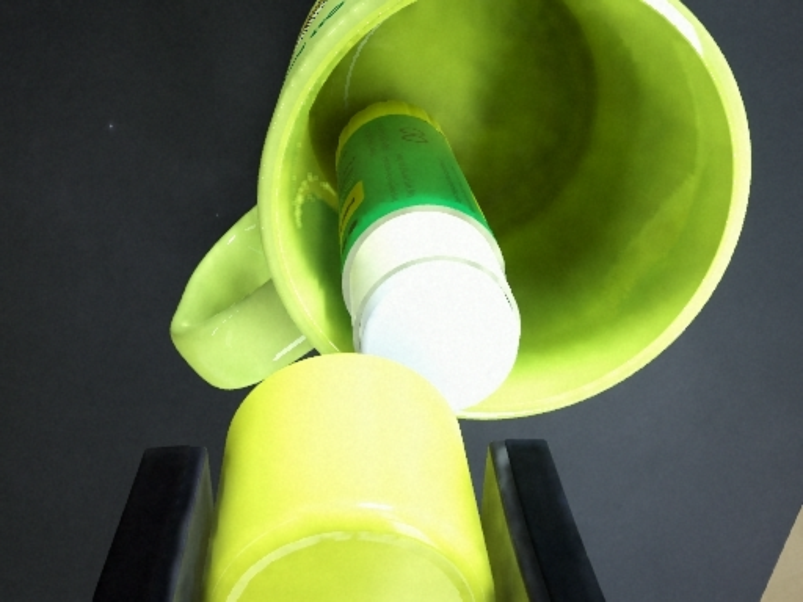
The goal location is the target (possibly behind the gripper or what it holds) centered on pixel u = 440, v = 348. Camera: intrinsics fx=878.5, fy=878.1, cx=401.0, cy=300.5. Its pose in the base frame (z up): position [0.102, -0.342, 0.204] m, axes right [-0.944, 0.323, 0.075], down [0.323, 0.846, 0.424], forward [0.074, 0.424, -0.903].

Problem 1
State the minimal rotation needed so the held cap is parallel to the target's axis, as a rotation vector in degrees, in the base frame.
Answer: [1, 0, 0]
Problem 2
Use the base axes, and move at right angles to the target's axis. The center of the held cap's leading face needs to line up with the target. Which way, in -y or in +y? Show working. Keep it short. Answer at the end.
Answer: Move right ≈ 15.5 mm, along [-0.98, 0.22, 0.00]
Move away from the camera ≈ -0.5 mm, along [0.22, 0.98, 0.00]
y: 15.5 × 0.22 + -0.5 × 0.98 = 2.9 mm
Answer: +y
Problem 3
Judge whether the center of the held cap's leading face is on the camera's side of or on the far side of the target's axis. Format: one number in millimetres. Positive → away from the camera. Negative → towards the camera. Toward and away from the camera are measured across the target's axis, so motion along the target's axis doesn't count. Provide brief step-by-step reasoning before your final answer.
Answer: Leading end at (344, 455), target at (440, 348)
Gap along the axis ≈ 24.2 mm
Pushed straight on, it lands at (342, 364)
Its miss has a component of 2.6 px away from the camera
Scale that way ≈ 5.65 px/mm
Offset = 2.6 / 5.65 = 0.5 mm
Answer: 0.5
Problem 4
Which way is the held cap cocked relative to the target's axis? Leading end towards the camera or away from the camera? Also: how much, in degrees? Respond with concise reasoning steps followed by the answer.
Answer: Leading end at (344, 455)
20 mm back along its center line: (347, 563)
If it were straight, that would be at (348, 561)
The difference has a component of 1.8 px away from the camera
At about 7.11 px/mm, that's 1.8 / 7.11 = 0.3 mm
Its rear end leans asin(0.3 / 20) = 1° that way, so its leading end points towards the camera
Answer: towards, 1°
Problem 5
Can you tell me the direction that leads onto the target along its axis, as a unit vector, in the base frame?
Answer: [0.00, 0.00, -1.00]
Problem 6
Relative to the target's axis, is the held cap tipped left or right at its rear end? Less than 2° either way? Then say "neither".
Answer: neither
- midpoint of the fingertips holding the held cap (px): (347, 504)
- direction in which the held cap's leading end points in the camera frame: [-0.07, -0.44, 0.90]
